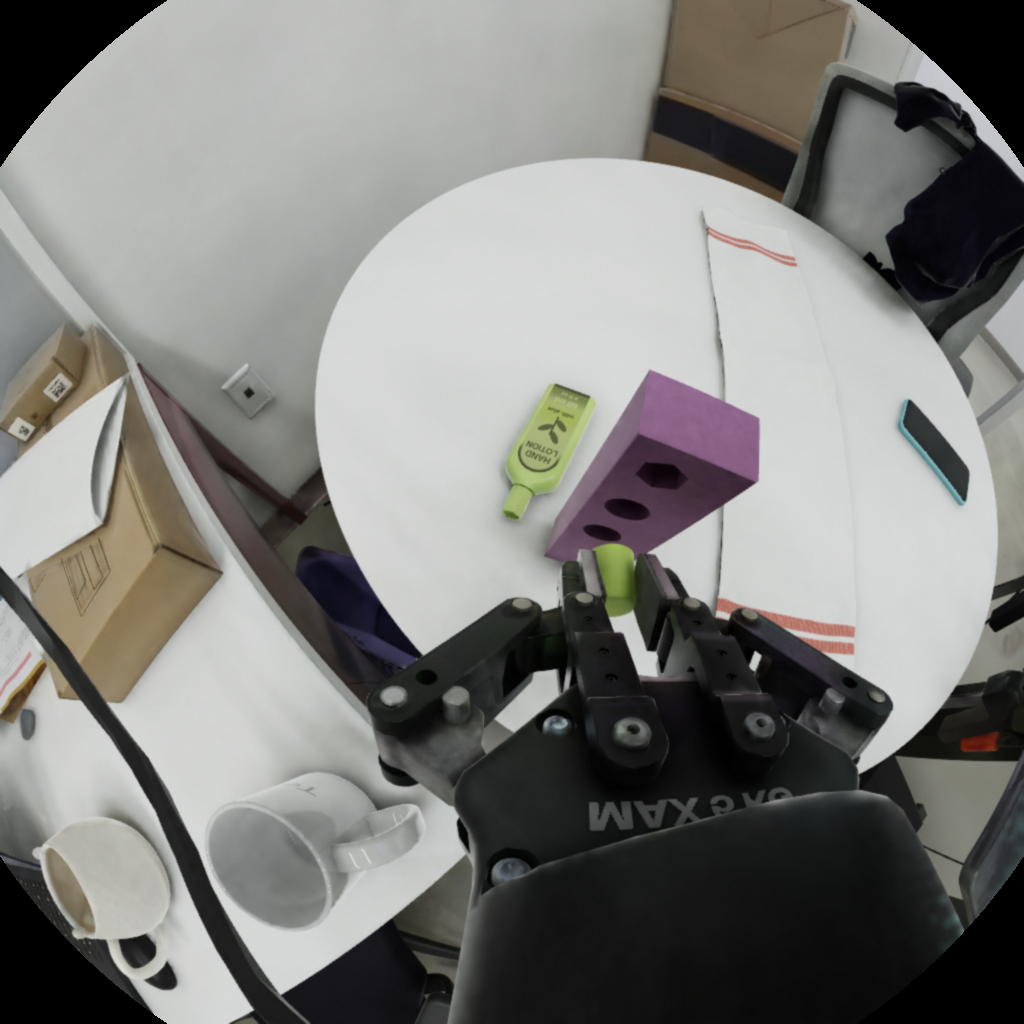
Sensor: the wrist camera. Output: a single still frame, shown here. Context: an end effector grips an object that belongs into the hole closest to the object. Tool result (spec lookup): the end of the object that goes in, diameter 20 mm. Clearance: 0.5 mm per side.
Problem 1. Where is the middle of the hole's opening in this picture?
[627, 509]
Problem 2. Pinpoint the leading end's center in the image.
[610, 556]
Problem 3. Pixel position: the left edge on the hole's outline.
[604, 504]
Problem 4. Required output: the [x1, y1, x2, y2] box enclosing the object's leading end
[587, 543, 633, 568]
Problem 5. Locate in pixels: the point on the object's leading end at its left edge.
[587, 555]
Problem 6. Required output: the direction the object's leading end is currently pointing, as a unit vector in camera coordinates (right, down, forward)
[0.07, -0.78, 0.62]
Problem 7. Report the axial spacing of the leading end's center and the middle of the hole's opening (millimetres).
24.0
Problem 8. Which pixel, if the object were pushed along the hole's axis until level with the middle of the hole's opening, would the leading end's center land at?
[622, 505]
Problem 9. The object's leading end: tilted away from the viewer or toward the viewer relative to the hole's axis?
Away
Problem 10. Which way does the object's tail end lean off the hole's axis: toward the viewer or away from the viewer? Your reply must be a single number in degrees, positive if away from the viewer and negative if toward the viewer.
-15.2
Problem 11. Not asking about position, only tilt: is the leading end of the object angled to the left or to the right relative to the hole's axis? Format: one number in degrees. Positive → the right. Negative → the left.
-15.0
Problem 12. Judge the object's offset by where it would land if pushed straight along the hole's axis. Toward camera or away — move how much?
3.5 mm away from the camera.
